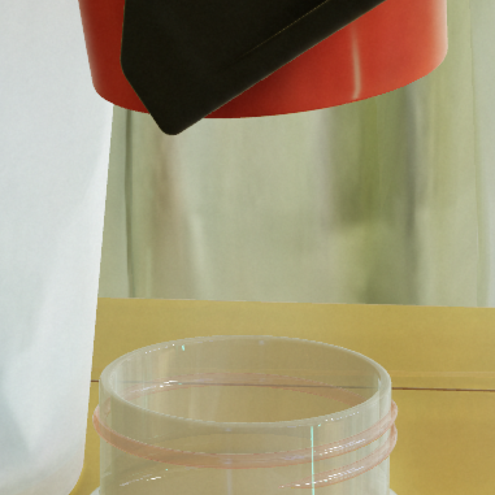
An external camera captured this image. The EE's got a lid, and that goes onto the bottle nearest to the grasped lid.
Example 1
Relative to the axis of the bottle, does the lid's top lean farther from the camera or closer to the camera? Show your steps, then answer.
If it were straight, the lid would be seen about 77° from end-on
It's seen about 74° from end-on
Its top leans 77 - 74 = 3° closer to the camera, so its lower end points farther from the camera
Final answer: Closer

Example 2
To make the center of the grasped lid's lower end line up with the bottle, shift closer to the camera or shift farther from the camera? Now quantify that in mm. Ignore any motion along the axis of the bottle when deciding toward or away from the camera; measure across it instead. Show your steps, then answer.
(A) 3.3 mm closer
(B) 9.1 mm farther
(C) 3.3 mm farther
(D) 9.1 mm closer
Lower end at (270, 65), bottle at (245, 377)
Gap along the axis ≈ 50.0 mm
Pushed straight on, it lands at (266, 396)
Its miss has a component of 19.2 px closer to the camera
Scale that way ≈ 2.12 px/mm
Offset = 19.2 / 2.12 = 9.1 mm
Final answer: B

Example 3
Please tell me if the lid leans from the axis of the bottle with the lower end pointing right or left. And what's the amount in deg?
6° right
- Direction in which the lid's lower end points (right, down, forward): [0.09, 0.92, 0.37]
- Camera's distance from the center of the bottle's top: 47.2 cm
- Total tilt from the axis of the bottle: 7°
